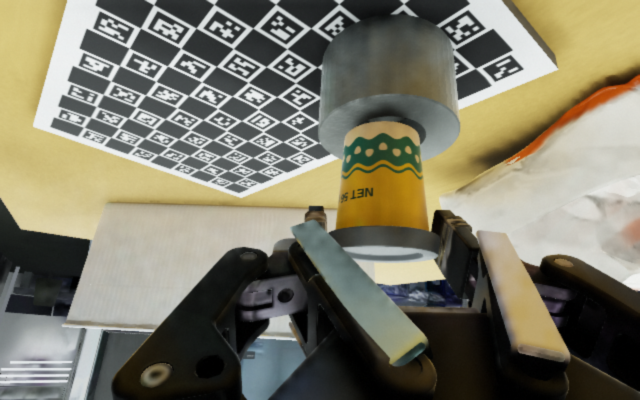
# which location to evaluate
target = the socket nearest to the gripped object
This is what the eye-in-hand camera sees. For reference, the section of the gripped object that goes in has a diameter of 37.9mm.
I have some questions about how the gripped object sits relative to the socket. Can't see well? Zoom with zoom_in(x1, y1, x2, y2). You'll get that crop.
zoom_in(240, 10, 510, 280)
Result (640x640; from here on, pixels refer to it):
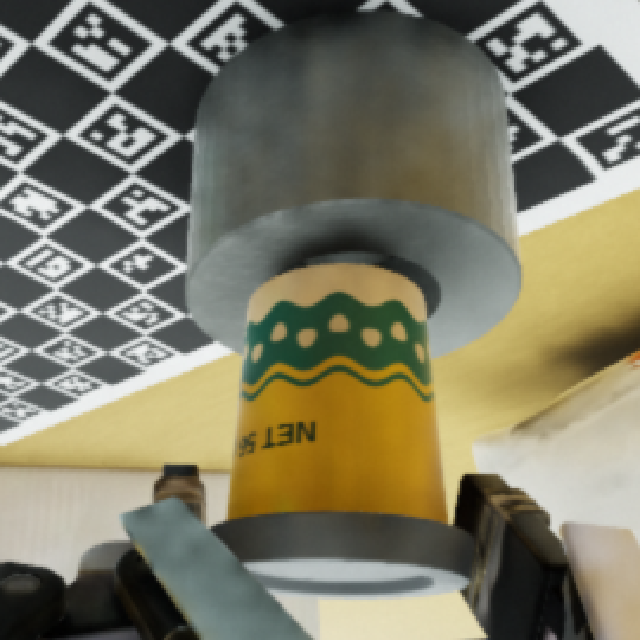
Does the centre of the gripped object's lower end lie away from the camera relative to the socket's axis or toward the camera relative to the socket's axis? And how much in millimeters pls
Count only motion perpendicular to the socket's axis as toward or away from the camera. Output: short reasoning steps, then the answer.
Leading end at (334, 305), socket at (347, 303)
Gap along the axis ≈ 6.0 mm
Pushed straight in, it lands at (334, 280)
Its miss has a component of 23.6 px toward the camera
Scale that way ≈ 2.47 px/mm
Offset = 23.6 / 2.47 = 9.6 mm
So: 9.6 mm toward
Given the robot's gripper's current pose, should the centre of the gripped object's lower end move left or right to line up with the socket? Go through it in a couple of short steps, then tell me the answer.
Leading end at (334, 305), socket at (347, 303)
Gap along the axis ≈ 6.0 mm
Pushed straight in, it lands at (334, 280)
Its miss has a component of 12.9 px left
Scale that way ≈ 4.81 px/mm
Offset = 12.9 / 4.81 = 2.7 mm
So: right
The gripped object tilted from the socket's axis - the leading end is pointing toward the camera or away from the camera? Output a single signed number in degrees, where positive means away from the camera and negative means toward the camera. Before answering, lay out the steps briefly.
Leading end at (334, 305)
50 mm back along its center line: (334, 547)
If it were straight, that would be at (336, 544)
The difference has a component of 4.1 px away from the camera
At about 1.35 px/mm, that's 4.1 / 1.35 = 3.0 mm
Its tail end leans asin(3.0 / 50) = 3° that way, so its leading end points toward the camera
So: -3
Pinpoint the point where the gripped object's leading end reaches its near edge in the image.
(333, 261)
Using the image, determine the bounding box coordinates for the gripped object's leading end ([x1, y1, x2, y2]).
[248, 261, 424, 341]
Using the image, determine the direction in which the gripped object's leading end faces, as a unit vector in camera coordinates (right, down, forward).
[0.05, -0.96, 0.29]
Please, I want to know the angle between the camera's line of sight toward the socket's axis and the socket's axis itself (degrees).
60
